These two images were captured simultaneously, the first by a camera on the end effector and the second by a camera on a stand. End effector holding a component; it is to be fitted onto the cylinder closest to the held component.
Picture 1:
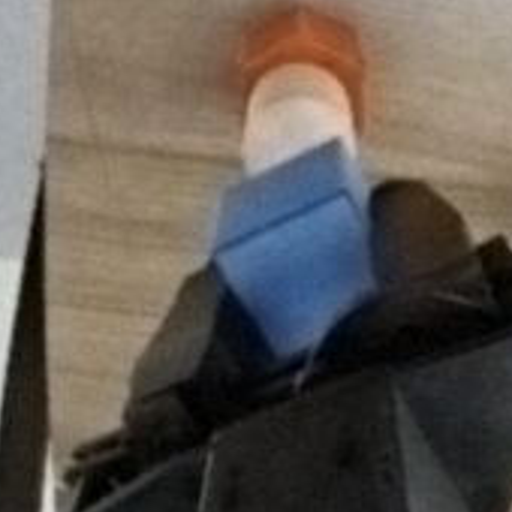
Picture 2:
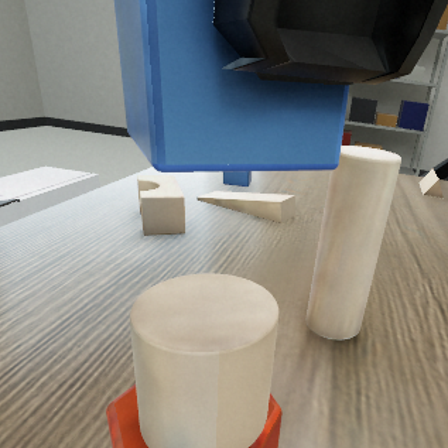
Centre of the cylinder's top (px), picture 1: (299, 151)
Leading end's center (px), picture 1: (308, 214)
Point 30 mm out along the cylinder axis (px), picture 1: (300, 203)
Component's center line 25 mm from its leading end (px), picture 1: (310, 270)
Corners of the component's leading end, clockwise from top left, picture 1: (218, 191), (339, 132), (395, 236), (278, 289)
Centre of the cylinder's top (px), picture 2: (207, 305)
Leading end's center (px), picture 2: (226, 152)
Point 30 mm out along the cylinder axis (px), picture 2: (208, 153)
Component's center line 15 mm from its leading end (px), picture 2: (226, 52)
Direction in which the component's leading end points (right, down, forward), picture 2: [-0.10, 0.89, 0.44]
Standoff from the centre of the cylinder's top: 30.3 mm
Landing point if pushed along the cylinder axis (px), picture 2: (222, 302)
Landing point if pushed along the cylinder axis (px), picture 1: (305, 161)
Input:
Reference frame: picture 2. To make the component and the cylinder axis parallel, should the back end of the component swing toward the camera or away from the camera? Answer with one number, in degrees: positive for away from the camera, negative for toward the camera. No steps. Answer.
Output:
0
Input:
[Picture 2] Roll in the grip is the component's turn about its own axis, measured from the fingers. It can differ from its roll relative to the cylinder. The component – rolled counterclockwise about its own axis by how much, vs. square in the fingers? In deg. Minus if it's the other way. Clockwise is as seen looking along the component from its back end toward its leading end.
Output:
-1
